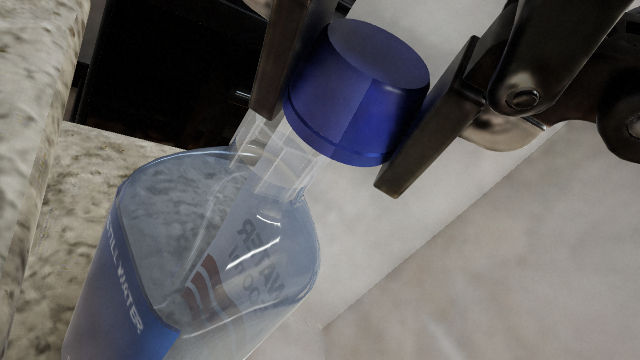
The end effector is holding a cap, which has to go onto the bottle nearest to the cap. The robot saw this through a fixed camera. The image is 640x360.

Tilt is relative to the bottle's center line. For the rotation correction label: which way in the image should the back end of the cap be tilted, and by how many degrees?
Right, 7°
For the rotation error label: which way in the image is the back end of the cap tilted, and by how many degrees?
Left, 7°
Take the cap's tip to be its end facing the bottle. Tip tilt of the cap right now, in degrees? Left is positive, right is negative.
-7°
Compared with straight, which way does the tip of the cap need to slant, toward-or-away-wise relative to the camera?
Toward the camera
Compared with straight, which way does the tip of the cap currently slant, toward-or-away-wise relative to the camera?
Away from the camera
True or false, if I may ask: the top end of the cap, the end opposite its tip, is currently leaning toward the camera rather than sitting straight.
True
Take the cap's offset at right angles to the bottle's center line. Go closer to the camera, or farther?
Farther.
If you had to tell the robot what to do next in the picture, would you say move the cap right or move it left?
I'd say move it left.
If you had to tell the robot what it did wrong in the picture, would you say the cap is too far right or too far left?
I'd say it's too far right.
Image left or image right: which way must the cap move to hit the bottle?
Image left
